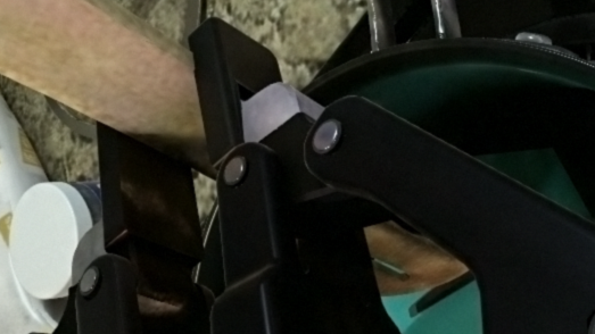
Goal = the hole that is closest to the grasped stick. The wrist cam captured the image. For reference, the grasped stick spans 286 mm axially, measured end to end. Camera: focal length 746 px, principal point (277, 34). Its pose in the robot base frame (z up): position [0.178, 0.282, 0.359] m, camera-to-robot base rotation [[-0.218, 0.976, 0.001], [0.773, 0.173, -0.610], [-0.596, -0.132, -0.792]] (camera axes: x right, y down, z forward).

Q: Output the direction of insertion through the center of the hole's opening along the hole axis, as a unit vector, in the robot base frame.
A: [0.32, 0.30, -0.90]
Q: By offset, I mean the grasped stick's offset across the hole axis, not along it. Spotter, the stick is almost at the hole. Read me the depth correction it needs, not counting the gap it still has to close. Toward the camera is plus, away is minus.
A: -1.6 mm
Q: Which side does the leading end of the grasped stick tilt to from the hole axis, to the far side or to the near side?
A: Far side
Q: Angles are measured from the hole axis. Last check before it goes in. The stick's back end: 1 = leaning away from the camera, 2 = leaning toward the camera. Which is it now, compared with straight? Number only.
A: 2
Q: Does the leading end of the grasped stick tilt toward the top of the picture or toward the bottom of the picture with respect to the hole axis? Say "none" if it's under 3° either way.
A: none
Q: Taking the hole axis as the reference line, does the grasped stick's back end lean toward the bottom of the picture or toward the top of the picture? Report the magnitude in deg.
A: 1° down
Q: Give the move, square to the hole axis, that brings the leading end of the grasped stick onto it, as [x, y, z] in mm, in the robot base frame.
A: [-0.2, -1.5, -0.6]
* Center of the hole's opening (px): (477, 267)
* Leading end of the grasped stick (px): (472, 265)
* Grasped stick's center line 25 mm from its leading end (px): (432, 243)
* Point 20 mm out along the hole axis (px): (442, 247)
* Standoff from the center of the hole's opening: 5.1 mm
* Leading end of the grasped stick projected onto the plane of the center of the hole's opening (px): (481, 270)
